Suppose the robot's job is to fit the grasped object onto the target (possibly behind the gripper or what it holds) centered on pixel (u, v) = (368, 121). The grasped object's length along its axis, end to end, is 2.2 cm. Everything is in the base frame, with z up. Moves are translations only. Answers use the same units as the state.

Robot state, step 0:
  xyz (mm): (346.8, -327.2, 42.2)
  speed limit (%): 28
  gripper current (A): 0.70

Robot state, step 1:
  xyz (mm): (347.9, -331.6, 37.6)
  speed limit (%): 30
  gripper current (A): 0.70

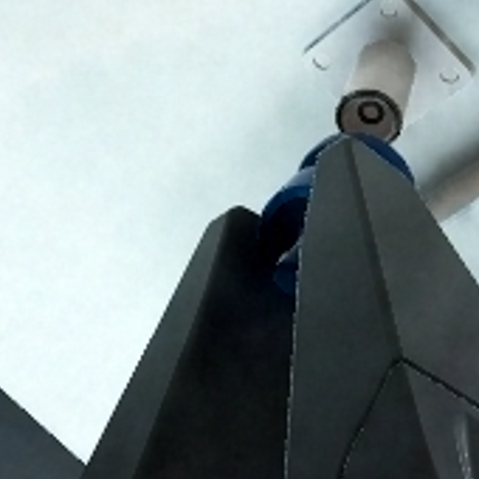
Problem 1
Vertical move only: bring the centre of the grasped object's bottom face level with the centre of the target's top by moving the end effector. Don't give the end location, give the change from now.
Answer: (0.0, 0.0, -6.0)
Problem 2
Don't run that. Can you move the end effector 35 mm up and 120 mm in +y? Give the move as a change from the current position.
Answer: (0.0, 120.0, 35.0)
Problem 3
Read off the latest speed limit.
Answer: 30%
